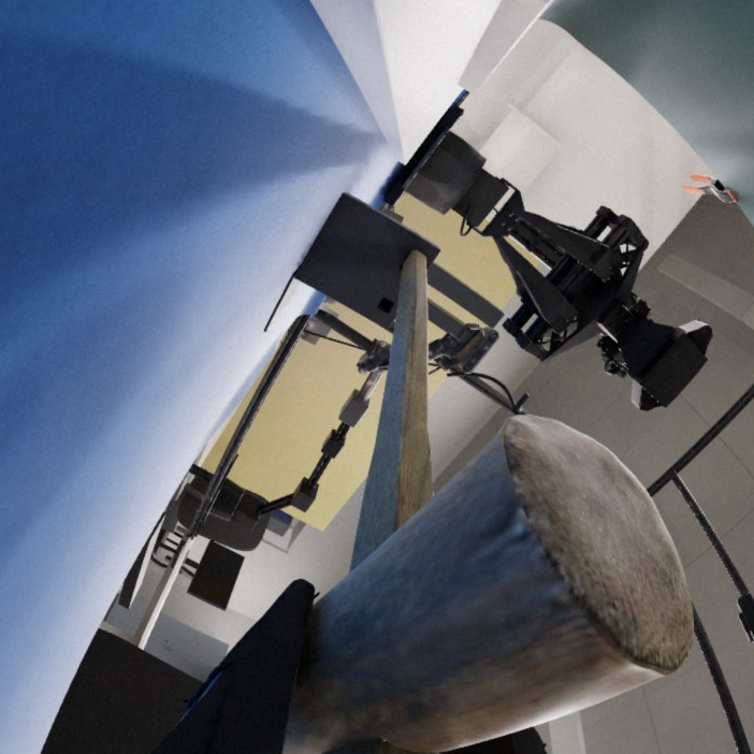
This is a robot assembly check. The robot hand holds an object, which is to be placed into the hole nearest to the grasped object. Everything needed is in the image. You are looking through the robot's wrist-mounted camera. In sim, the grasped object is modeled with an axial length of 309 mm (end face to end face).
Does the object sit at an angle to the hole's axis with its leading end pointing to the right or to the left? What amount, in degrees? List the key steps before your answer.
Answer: Leading end at (414, 262)
50 mm back along its center line: (412, 286)
If it were straight, that would be at (416, 273)
The difference has a component of 3.8 px to the left
At about 1.7 px/mm, that's 3.8 / 1.7 = 2.2 mm
Its tail end leans asin(2.2 / 50) = 3° that way, so its leading end points to the right
Answer: 3 degrees right

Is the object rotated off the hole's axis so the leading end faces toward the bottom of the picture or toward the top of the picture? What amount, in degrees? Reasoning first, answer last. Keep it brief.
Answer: Leading end at (414, 262)
50 mm back along its center line: (412, 286)
If it were straight, that would be at (416, 273)
The difference has a component of 12.8 px toward the bottom of the picture
At about 1.63 px/mm, that's 12.8 / 1.63 = 7.9 mm
Its tail end leans asin(7.9 / 50) = 9° that way, so its leading end points toward the top of the picture
Answer: 9 degrees up

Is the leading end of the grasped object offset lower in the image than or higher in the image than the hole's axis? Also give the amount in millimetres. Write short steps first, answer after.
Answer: Leading end at (414, 262), hole at (411, 265)
Gap along the axis ≈ 4.0 mm
Pushed straight in, it lands at (414, 261)
Its miss has a component of 4.1 px toward the top of the picture
Scale that way ≈ 1.38 px/mm
Offset = 4.1 / 1.38 = 3.0 mm
Answer: 3.0 mm higher
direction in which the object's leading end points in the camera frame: [0.07, -0.67, 0.74]
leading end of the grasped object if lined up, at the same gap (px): (412, 266)
